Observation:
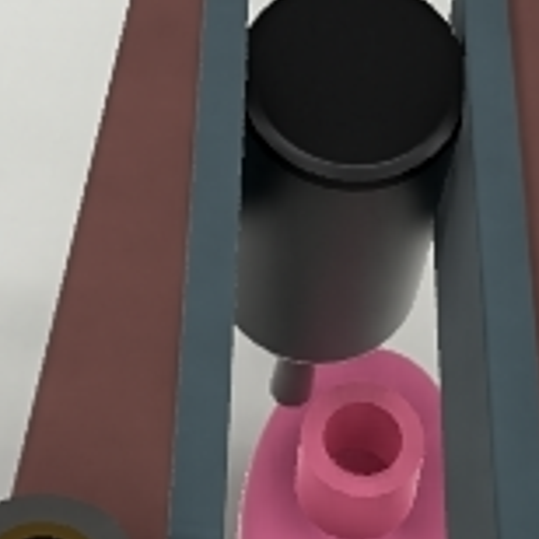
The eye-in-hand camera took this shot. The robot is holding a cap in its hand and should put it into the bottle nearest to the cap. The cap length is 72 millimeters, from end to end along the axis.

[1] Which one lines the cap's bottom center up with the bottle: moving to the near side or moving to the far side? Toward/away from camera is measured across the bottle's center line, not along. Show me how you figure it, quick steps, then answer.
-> Bottom at (291, 386), bottle at (362, 438)
Gap along the axis ≈ 1.0 mm
Pushed straight in, it lands at (291, 391)
Its miss has a component of 35.8 px to the far side
Scale that way ≈ 10.13 px/mm
Offset = 35.8 / 10.13 = 3.5 mm
=> near side

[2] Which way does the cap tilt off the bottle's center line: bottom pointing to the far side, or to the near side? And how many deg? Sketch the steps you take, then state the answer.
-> Bottom at (291, 386)
50 mm back along its center line: (329, 191)
If it were straight, that would be at (320, 111)
The difference has a component of 74.4 px to the near side
At about 11.6 px/mm, that's 74.4 / 11.6 = 6.4 mm
Its top leans asin(6.4 / 50) = 7° that way, so its bottom points to the far side
=> far side, 7°

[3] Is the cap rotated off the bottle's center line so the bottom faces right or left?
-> left

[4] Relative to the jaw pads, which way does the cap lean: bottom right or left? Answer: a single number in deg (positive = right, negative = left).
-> 0

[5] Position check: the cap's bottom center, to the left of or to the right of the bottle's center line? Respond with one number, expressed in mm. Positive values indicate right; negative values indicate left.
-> -7.0

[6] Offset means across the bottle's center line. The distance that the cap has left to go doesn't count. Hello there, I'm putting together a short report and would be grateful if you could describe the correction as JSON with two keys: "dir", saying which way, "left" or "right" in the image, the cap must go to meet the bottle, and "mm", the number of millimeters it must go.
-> {"dir": "right", "mm": 7.0}

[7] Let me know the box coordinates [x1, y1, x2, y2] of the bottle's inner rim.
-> [323, 401, 402, 475]

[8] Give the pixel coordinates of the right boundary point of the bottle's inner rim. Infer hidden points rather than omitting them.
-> (402, 444)

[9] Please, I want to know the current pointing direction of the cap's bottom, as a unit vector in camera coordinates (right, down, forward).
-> [0.04, 0.43, 0.90]

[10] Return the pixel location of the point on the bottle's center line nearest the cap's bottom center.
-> (363, 434)
